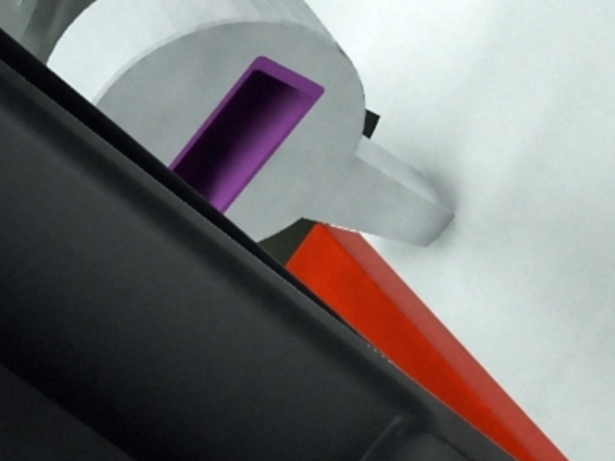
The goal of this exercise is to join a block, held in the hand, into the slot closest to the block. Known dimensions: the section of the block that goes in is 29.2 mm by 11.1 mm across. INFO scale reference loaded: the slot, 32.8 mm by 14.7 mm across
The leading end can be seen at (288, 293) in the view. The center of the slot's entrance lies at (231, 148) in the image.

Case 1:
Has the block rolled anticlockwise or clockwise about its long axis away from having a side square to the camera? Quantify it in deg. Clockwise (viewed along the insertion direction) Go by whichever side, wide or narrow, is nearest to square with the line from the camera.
Anticlockwise, 27°

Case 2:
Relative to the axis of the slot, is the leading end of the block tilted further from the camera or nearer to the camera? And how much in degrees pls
Nearer, 2°

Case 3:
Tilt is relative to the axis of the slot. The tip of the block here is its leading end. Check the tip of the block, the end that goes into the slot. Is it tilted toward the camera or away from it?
Toward the camera

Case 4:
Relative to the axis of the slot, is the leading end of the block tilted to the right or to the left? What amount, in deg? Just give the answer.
Left, 7°

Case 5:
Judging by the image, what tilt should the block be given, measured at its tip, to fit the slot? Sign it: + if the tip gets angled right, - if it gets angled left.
7°

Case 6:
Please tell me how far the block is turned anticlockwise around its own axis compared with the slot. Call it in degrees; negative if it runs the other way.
1

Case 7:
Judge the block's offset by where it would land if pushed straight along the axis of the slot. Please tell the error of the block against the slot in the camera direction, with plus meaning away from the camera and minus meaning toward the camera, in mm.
-3.7 mm
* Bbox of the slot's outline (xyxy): [147, 67, 313, 221]
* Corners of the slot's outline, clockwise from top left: (254, 67), (313, 97), (210, 221), (147, 201)
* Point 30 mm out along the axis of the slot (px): (302, 258)
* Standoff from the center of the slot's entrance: 37.6 mm
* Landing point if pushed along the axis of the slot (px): (198, 149)
